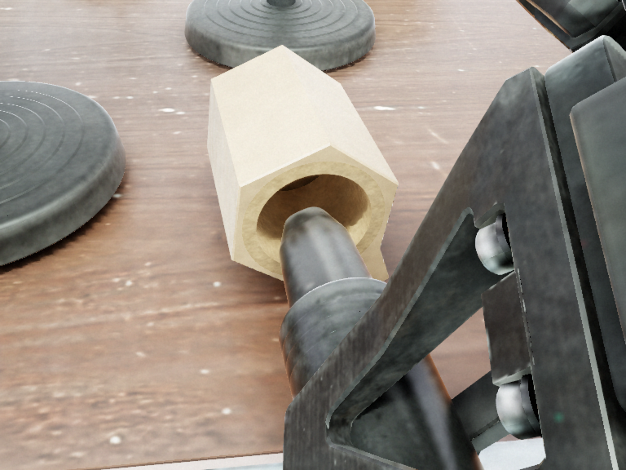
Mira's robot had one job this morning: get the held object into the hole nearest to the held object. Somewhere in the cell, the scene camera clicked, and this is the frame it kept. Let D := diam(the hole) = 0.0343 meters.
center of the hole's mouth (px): (314, 223)
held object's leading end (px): (309, 228)
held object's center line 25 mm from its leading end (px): (331, 291)
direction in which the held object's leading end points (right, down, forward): [-0.23, -0.65, 0.73]
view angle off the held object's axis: 43 degrees
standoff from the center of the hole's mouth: 3.2 mm
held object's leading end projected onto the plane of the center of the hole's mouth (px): (306, 221)
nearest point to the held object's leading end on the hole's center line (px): (317, 230)
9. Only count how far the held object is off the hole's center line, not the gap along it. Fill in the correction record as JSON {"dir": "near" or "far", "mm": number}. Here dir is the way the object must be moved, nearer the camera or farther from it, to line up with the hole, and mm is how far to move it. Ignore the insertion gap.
{"dir": "far", "mm": 1.6}
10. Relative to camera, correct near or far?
Far
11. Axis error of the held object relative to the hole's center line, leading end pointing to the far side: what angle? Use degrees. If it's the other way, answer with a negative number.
-1
